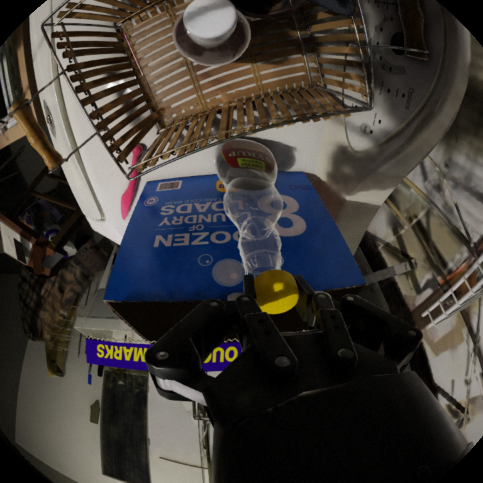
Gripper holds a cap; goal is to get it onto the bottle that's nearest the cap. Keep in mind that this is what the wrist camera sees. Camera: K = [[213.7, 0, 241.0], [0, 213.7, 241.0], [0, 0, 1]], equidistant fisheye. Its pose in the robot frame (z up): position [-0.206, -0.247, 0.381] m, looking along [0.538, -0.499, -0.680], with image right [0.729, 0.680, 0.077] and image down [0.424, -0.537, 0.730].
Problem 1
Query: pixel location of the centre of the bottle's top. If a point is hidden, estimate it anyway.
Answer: (263, 276)

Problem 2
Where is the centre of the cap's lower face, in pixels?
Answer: (273, 286)

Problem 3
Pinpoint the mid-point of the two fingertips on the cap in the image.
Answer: (271, 284)

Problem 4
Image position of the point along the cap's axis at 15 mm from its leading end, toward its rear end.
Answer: (276, 300)

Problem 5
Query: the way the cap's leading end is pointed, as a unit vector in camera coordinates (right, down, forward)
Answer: [-0.03, -0.53, 0.85]

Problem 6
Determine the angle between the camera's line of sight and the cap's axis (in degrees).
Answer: 45°

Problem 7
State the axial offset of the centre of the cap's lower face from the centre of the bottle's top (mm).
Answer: 11.0 mm

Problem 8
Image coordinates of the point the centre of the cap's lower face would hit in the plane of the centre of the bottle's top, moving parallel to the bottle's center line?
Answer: (271, 274)

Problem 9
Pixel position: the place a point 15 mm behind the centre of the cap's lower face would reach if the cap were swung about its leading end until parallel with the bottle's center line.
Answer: (276, 303)

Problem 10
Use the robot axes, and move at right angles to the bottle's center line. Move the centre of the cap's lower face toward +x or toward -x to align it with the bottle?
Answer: -x

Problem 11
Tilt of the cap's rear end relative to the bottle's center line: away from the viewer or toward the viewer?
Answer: toward

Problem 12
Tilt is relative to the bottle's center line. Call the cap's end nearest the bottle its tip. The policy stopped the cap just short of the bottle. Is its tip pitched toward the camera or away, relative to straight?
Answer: Its tip is pitched away from the camera.

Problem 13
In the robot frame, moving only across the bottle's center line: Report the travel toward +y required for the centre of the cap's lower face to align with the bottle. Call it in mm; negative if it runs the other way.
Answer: -5.2

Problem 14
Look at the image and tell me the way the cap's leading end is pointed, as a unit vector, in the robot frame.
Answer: [0.21, -0.16, -0.96]

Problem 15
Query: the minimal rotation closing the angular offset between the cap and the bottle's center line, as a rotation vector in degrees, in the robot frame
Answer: [9, 12, 0]

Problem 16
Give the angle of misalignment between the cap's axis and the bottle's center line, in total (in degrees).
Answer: 15°
